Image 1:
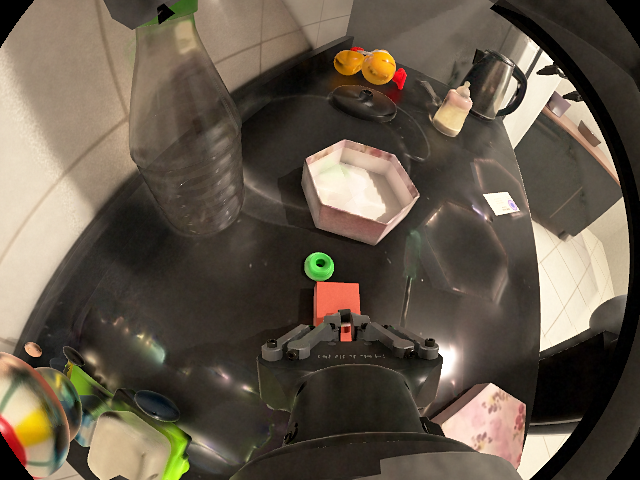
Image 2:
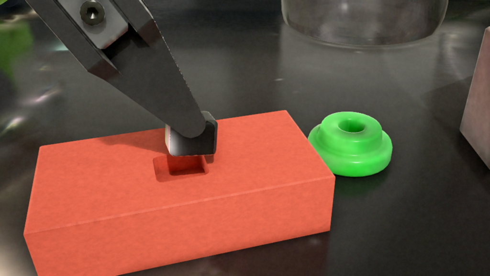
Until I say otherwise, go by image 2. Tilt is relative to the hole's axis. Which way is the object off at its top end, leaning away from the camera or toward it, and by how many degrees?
Away from the camera, 12°
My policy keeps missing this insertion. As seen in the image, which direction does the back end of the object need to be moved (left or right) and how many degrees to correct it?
Left, 7 degrees
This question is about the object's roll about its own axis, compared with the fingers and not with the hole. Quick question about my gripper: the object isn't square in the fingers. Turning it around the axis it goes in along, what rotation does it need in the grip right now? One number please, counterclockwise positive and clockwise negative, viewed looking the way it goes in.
-5°
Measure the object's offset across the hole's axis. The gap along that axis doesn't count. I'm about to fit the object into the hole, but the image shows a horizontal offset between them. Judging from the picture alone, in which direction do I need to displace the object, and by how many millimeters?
Left, 3 mm.
